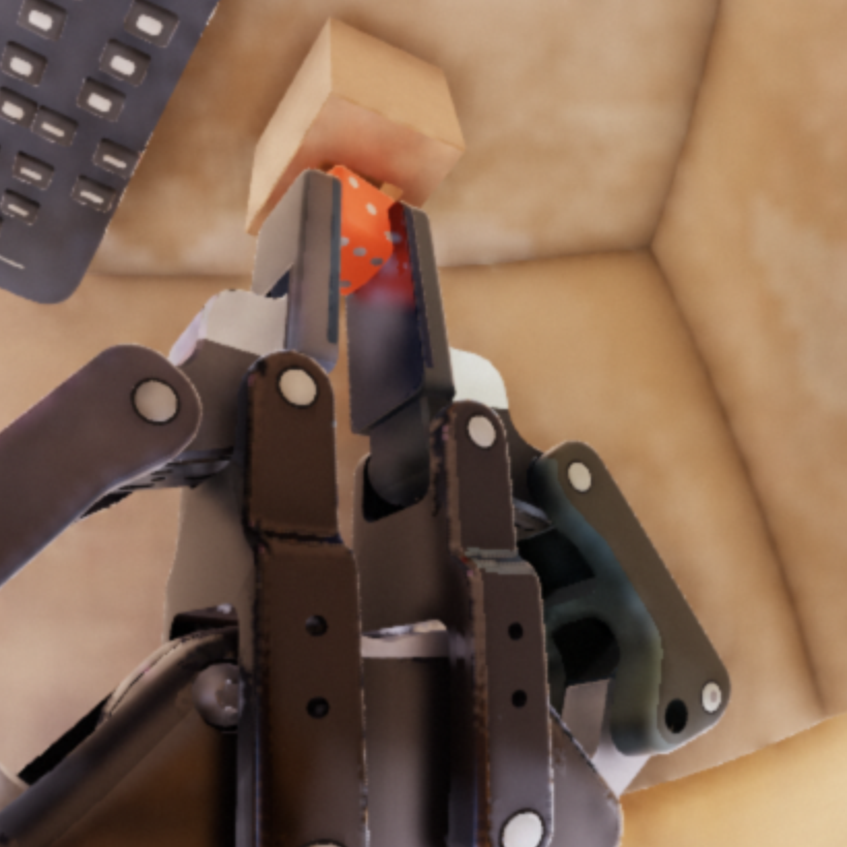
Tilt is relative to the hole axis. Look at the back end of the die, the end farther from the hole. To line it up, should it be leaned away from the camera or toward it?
Toward it
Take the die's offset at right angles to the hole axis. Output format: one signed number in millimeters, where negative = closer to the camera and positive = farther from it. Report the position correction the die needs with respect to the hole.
2.0
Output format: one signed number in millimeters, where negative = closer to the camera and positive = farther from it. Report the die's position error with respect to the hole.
-2.0
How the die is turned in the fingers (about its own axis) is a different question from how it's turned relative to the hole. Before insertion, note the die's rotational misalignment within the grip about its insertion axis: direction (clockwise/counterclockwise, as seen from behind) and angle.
Clockwise, 13°
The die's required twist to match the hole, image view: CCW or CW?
CCW
